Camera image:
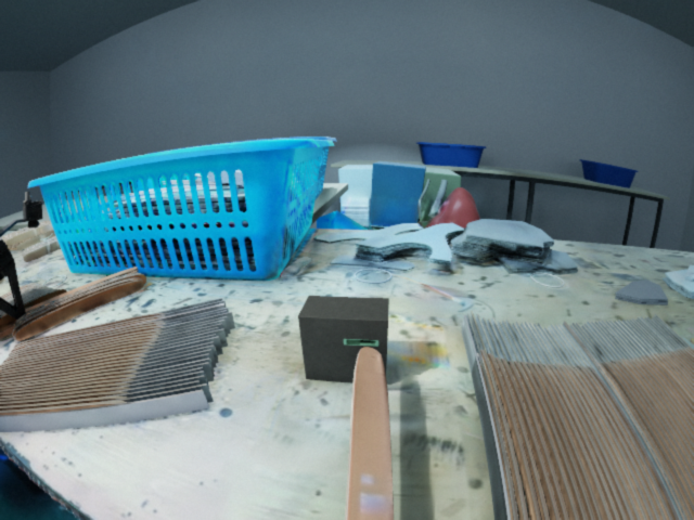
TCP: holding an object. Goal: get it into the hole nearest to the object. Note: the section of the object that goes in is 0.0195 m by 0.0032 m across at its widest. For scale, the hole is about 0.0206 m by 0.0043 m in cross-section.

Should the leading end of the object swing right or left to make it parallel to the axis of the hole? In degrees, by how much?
right, 5 deg

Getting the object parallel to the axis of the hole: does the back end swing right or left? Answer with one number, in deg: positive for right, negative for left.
-5

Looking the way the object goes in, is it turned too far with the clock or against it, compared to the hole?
With it

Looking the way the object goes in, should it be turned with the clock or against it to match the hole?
Against it

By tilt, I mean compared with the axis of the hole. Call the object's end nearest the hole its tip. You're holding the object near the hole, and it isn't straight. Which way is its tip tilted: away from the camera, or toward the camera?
toward

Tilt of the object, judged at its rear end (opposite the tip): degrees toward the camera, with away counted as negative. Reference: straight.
-4°

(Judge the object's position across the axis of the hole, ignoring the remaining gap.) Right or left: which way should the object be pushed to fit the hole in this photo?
It should be pushed to the left.

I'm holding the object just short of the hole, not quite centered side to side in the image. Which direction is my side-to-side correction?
Leftward.
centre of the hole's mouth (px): (361, 342)
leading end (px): (370, 349)
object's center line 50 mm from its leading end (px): (370, 406)
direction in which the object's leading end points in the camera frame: [0.05, -0.42, 0.91]
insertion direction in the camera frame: [0.13, -0.35, 0.93]
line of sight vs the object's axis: 41 deg
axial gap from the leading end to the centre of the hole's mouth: 0.8 cm
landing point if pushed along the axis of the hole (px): (370, 342)
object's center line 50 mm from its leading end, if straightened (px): (363, 401)
